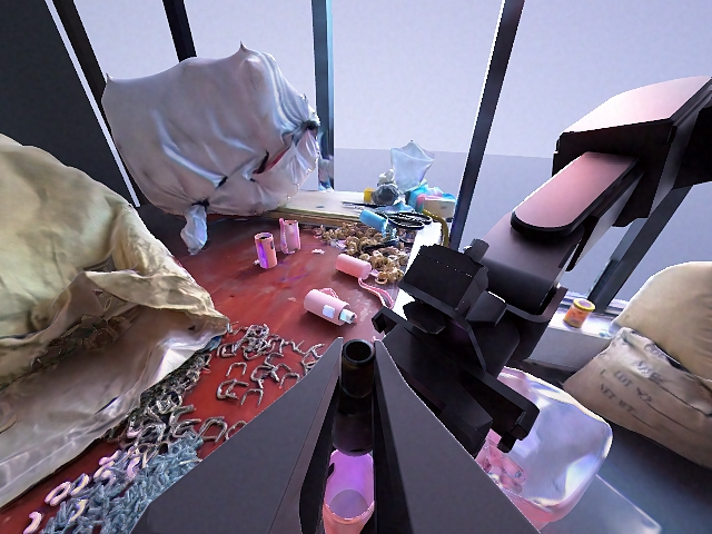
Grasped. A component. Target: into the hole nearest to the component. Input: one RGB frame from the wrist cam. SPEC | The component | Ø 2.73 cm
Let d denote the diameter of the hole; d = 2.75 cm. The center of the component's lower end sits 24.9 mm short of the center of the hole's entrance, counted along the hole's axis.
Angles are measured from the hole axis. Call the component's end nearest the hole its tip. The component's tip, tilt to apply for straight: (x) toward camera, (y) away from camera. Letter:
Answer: y

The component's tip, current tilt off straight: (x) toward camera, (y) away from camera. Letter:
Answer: x

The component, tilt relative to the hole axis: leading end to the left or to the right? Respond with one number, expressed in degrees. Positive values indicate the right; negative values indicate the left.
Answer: 0

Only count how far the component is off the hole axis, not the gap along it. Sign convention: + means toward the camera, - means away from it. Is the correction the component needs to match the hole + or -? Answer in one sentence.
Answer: The correction is +.

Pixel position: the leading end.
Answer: (354, 426)

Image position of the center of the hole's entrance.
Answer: (349, 480)

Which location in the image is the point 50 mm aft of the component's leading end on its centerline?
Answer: (358, 355)

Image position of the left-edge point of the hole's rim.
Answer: (322, 479)

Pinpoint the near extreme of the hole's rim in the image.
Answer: (348, 518)

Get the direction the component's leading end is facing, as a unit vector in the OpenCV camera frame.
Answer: [-0.03, 0.88, 0.47]

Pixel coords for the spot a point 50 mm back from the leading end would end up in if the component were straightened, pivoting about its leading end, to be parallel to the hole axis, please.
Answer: (357, 360)

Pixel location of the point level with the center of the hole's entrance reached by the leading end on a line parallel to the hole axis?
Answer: (354, 450)
